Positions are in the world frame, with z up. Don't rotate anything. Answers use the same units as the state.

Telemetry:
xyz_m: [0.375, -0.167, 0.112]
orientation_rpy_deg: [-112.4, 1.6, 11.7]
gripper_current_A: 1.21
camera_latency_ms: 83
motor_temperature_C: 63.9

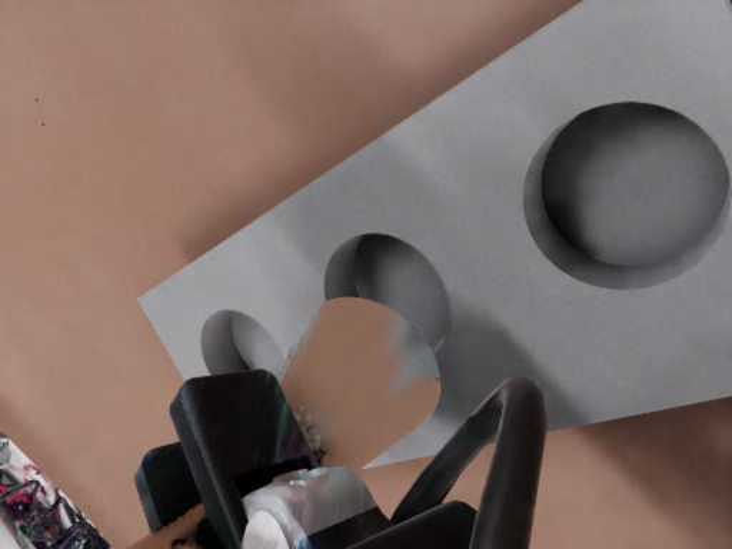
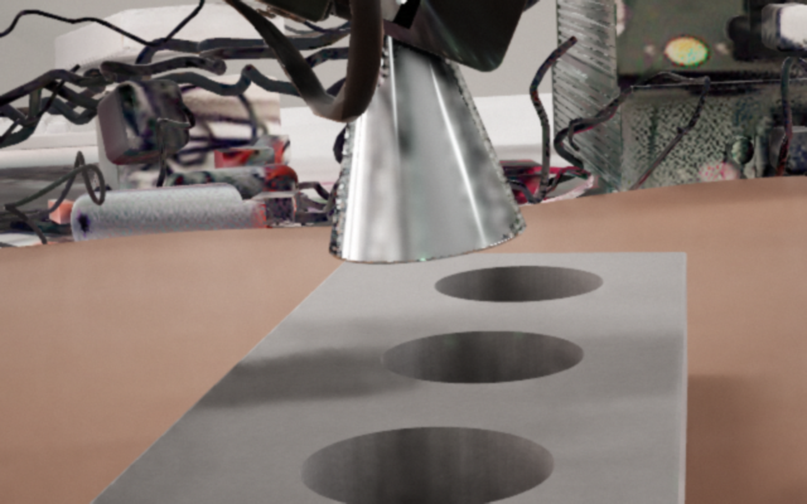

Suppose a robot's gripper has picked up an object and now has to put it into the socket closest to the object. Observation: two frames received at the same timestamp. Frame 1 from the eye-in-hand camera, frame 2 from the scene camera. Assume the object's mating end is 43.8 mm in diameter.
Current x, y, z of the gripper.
[0.375, -0.167, 0.112]
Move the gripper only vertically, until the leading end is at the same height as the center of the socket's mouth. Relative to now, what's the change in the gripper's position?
[0.000, 0.000, -0.028]
